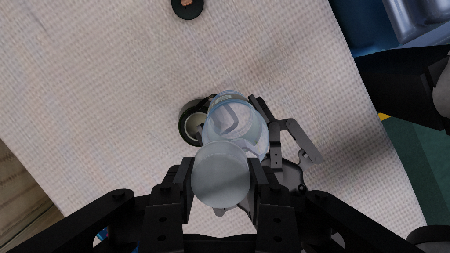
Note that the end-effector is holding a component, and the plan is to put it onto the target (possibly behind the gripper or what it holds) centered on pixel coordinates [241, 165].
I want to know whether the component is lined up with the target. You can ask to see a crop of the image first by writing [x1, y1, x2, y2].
[170, 90, 310, 230]
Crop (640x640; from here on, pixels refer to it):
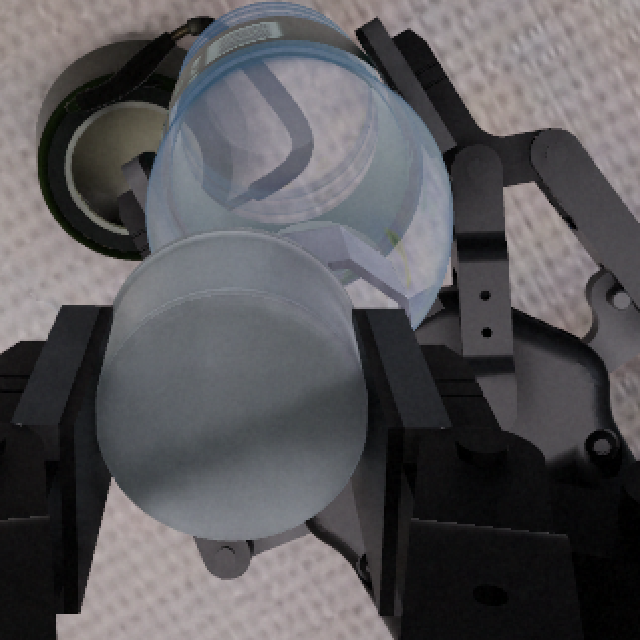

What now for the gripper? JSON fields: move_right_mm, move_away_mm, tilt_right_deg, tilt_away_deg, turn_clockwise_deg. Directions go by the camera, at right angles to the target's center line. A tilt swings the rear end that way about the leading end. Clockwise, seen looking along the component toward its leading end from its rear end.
{"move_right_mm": 13.2, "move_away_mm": 7.7, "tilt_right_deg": 0, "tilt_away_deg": -1, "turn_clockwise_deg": 0}
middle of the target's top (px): [327, 344]
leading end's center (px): [232, 347]
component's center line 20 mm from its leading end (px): [231, 416]
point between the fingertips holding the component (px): [232, 394]
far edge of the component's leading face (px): [246, 463]
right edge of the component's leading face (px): [360, 334]
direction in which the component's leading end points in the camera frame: [-0.01, -0.25, 0.97]
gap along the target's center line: 1.59 cm
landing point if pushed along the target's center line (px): [232, 305]
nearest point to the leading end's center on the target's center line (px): [336, 390]
